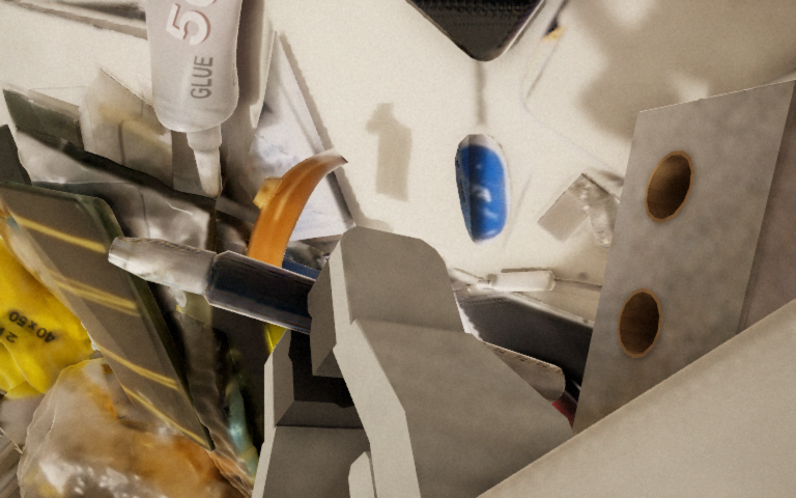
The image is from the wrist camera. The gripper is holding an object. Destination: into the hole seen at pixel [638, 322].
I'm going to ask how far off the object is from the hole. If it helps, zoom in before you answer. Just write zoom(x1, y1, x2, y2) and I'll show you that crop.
zoom(410, 190, 710, 490)
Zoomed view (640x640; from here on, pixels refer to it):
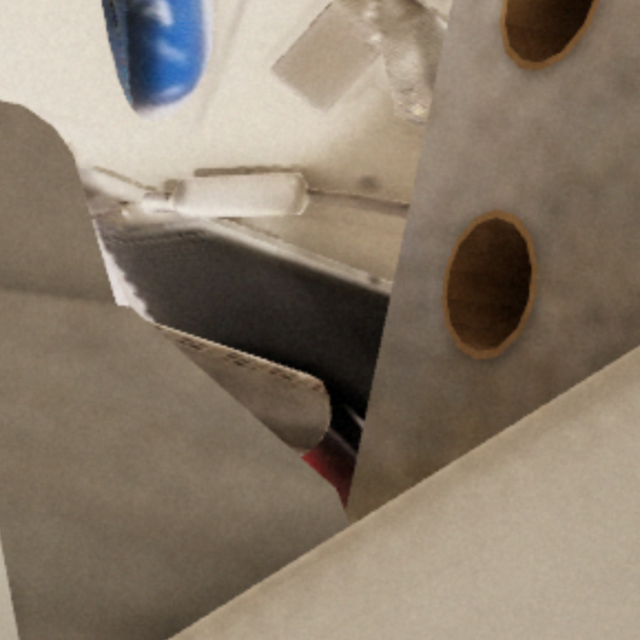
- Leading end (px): (311, 419)
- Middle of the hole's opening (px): (486, 283)
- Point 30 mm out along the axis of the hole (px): (180, 240)
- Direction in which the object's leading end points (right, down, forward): [0.90, 0.33, 0.30]
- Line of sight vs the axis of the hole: 56°
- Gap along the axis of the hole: 14.3 mm
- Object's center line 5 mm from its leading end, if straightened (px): (260, 413)
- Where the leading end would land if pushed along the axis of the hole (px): (452, 435)

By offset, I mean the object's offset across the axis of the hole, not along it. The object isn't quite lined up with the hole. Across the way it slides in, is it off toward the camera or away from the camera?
away

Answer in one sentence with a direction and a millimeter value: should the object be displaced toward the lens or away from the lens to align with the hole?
It should be displaced 3.9 mm toward the lens.

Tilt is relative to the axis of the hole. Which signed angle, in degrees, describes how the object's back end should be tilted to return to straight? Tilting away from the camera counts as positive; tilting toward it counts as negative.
+10°

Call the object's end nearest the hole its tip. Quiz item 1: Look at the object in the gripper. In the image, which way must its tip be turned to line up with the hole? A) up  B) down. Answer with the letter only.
A

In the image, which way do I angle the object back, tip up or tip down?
Tip up
